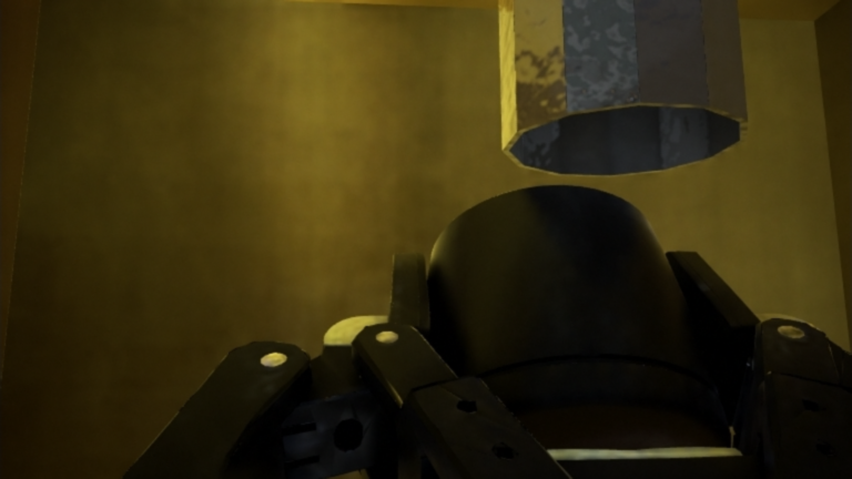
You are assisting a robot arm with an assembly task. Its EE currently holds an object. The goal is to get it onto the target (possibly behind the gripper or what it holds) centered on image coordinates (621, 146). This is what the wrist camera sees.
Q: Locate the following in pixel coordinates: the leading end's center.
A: (540, 257)

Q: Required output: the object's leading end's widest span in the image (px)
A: 226 px

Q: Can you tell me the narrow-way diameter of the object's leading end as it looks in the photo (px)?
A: 132 px

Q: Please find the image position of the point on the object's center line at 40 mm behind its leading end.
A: (565, 420)

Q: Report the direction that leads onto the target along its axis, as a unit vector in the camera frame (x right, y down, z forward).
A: [0.00, -0.98, 0.19]

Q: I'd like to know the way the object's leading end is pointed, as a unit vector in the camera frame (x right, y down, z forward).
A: [-0.02, -0.79, 0.62]

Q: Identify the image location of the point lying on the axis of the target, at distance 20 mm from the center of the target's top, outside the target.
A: (626, 239)

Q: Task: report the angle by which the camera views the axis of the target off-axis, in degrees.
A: 73°

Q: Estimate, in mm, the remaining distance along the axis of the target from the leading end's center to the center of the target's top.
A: 20.9 mm

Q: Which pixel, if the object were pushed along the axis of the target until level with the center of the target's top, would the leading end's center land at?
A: (538, 170)

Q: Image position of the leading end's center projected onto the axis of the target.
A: (626, 243)

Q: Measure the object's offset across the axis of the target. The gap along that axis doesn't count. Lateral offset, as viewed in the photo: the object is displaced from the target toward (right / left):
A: Left

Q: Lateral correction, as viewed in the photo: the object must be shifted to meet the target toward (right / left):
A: Right

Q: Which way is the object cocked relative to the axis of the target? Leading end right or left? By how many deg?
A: Left, 7°

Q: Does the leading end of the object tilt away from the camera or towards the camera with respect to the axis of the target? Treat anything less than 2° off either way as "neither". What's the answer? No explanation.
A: Away

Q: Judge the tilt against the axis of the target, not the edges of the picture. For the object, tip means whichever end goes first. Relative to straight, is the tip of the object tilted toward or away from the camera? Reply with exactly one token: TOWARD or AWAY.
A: AWAY

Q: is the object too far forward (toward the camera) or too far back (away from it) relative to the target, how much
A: too far back, 14.2 mm

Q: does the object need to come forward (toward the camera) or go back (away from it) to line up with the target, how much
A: forward, 14.2 mm
